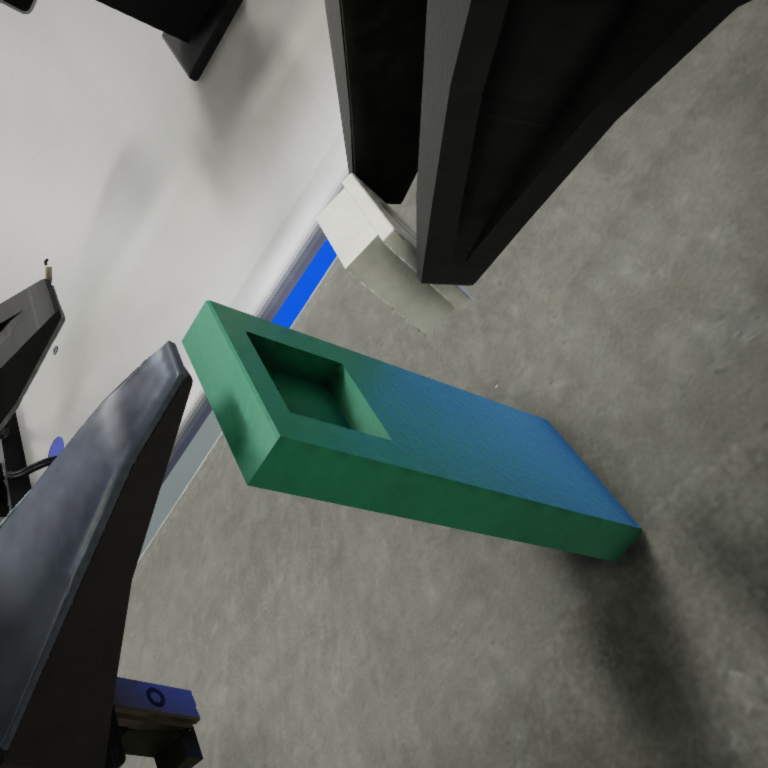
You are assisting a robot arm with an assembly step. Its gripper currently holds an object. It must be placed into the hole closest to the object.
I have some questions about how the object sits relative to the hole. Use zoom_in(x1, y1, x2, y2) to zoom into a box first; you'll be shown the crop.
zoom_in(200, 120, 580, 500)
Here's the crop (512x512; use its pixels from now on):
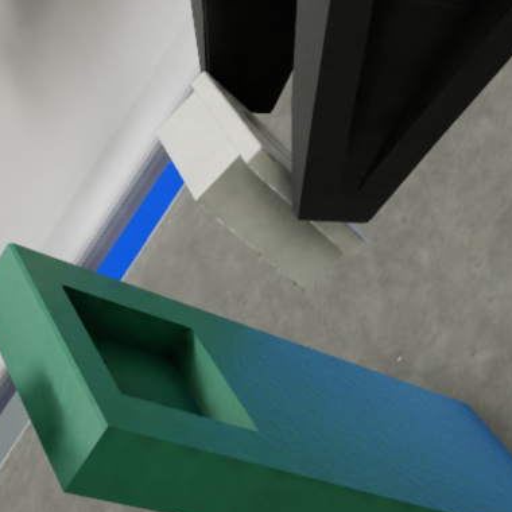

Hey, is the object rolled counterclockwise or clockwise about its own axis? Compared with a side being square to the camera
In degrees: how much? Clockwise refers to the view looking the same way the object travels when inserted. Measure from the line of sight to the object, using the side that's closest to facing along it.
29° counterclockwise

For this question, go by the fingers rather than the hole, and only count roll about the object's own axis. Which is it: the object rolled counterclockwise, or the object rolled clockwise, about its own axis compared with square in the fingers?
Clockwise

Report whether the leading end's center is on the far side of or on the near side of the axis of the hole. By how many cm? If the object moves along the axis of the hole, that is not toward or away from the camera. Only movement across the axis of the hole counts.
0.09 cm to the near side

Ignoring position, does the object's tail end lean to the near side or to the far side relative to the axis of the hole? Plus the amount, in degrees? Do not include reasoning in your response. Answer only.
7° to the far side

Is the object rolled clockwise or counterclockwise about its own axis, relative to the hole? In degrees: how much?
10° clockwise
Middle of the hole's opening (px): x=159, y=357
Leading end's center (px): x=228, y=211
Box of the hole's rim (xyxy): [60, 284, 259, 432]
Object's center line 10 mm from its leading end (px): x=279, y=159
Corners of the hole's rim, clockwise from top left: x=60, y=284, x=191, y=328, x=259, y=432, x=121, y=393
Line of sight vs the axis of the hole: 68°
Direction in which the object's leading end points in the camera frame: [-0.69, 0.69, 0.21]
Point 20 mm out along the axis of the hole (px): x=233, y=248
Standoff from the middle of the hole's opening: 2.43 cm
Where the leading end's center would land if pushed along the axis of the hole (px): x=138, y=346
